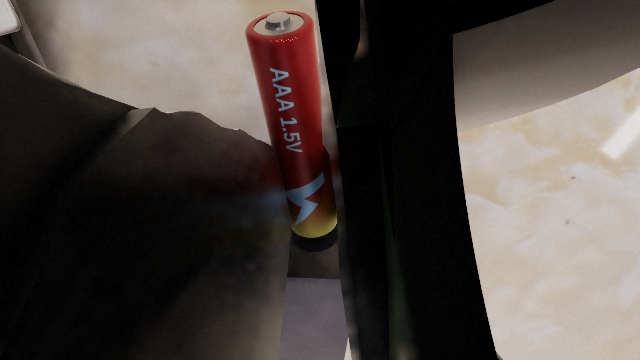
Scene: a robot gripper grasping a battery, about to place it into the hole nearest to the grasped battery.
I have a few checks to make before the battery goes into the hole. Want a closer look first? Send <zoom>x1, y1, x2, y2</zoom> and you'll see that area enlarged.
<zoom>160, 90, 430, 360</zoom>
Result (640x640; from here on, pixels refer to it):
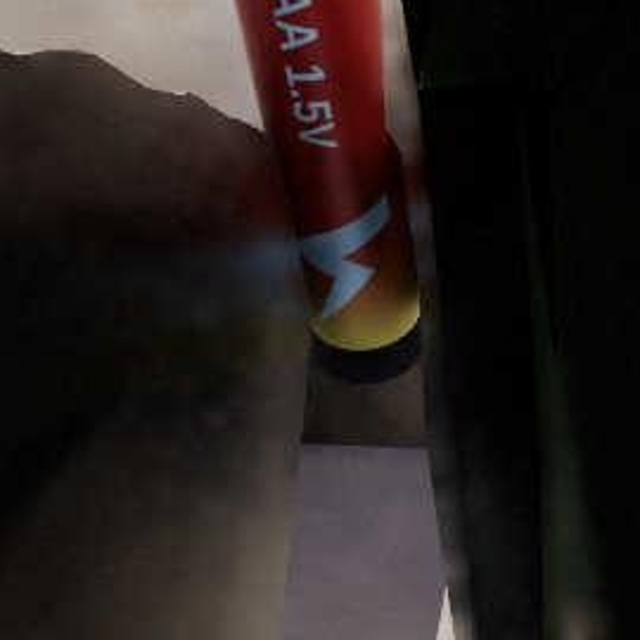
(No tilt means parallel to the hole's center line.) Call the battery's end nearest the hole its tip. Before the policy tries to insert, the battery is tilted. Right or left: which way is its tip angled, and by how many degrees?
Right, 8 degrees
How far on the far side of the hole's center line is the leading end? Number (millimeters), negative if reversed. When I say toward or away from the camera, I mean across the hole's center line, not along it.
-2
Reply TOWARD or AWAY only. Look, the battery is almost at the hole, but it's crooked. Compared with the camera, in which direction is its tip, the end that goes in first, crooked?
TOWARD
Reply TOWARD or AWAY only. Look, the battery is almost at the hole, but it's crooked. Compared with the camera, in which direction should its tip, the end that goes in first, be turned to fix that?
AWAY
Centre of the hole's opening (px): [363, 334]
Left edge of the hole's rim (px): [302, 331]
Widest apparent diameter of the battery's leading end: 115 px
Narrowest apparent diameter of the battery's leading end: 85 px
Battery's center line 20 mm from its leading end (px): [334, 136]
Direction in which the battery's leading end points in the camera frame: [0.11, 0.72, 0.68]
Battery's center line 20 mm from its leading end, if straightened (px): [372, 141]
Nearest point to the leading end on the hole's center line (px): [365, 295]
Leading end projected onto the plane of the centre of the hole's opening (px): [363, 349]
